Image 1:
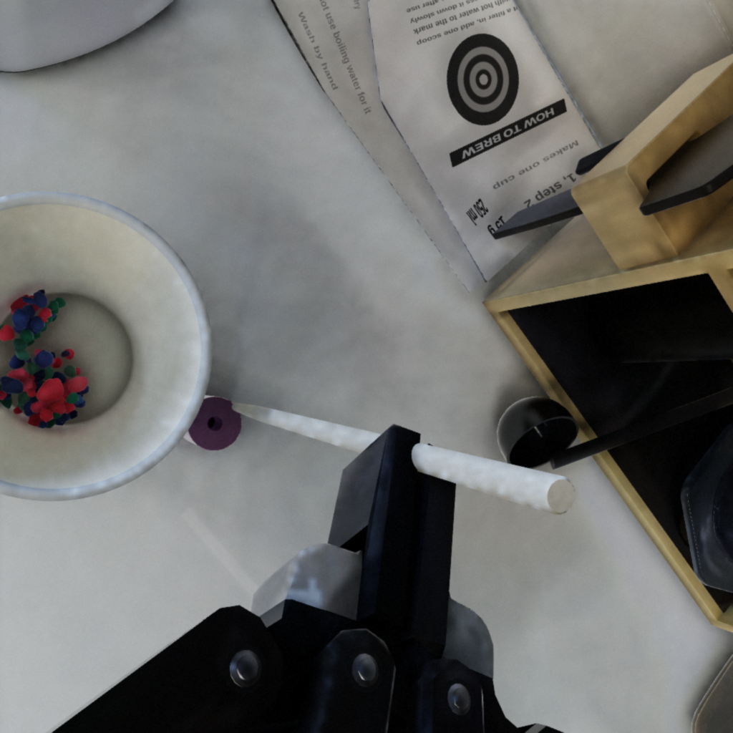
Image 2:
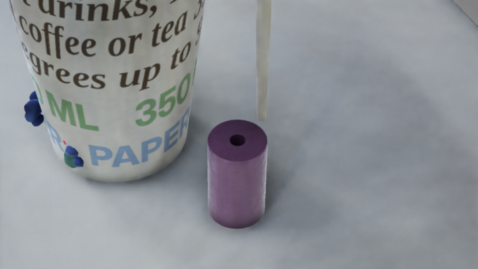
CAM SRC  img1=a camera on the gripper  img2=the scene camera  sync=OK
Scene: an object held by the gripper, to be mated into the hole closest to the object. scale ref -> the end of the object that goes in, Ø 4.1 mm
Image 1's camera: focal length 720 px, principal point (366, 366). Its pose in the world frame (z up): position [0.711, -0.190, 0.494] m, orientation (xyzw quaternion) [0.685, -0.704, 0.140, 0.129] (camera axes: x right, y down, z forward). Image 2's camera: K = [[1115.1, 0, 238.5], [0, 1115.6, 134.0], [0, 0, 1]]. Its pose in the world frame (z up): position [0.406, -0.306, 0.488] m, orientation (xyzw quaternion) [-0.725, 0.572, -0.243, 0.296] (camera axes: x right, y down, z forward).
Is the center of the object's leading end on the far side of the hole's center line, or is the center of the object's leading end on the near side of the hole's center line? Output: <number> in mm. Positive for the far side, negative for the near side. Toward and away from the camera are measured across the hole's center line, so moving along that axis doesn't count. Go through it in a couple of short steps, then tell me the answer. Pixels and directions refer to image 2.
Leading end at (261, 119), hole at (237, 140)
Gap along the axis ≈ 6.3 mm
Pushed straight in, it lands at (260, 131)
Its miss has a component of 9.8 px to the far side
Scale that way ≈ 1.88 px/mm
Offset = 9.8 / 1.88 = 5.2 mm
=> +5.2
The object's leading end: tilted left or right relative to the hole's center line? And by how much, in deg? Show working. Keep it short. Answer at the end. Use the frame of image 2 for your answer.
Leading end at (261, 119)
50 mm back along its center line: (263, 15)
If it were straight, that would be at (265, 13)
The difference has a component of 1.8 px left
At about 2.93 px/mm, that's 1.8 / 2.93 = 0.6 mm
Its back end leans asin(0.6 / 50) = 1° that way, so its leading end points right
=> Right, 1°
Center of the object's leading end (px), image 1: (235, 406)
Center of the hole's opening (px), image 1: (215, 423)
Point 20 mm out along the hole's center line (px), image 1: (224, 426)
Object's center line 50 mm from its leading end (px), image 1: (263, 414)
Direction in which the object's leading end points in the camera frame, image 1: [-0.37, 0.00, 0.93]
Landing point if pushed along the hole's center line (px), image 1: (232, 406)
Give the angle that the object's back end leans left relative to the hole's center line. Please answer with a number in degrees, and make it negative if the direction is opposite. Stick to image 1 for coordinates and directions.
0
